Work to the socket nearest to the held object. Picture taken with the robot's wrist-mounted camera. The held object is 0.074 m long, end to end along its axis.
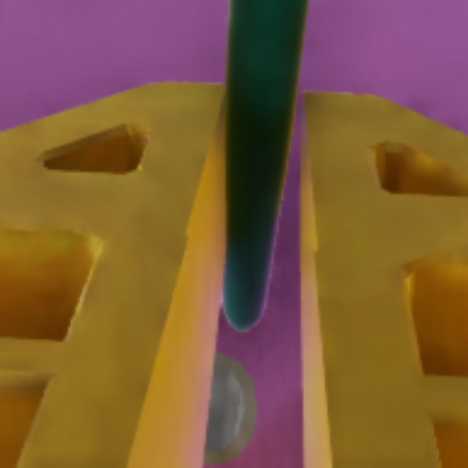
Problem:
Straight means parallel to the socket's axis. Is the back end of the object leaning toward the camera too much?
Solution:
Yes
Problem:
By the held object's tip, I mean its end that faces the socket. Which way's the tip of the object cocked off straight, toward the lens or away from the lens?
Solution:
Away
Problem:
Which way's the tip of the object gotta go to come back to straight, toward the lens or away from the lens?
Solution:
Toward
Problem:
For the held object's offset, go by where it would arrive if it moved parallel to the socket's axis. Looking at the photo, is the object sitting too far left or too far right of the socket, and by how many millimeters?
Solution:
Too far right, 3.7 mm
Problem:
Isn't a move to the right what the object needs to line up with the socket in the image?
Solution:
No
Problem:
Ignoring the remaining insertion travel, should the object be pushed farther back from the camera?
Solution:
No.
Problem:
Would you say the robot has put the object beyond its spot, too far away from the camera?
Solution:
Yes
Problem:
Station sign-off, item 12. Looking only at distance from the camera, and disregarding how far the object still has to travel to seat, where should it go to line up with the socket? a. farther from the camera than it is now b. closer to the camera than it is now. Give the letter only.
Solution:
b
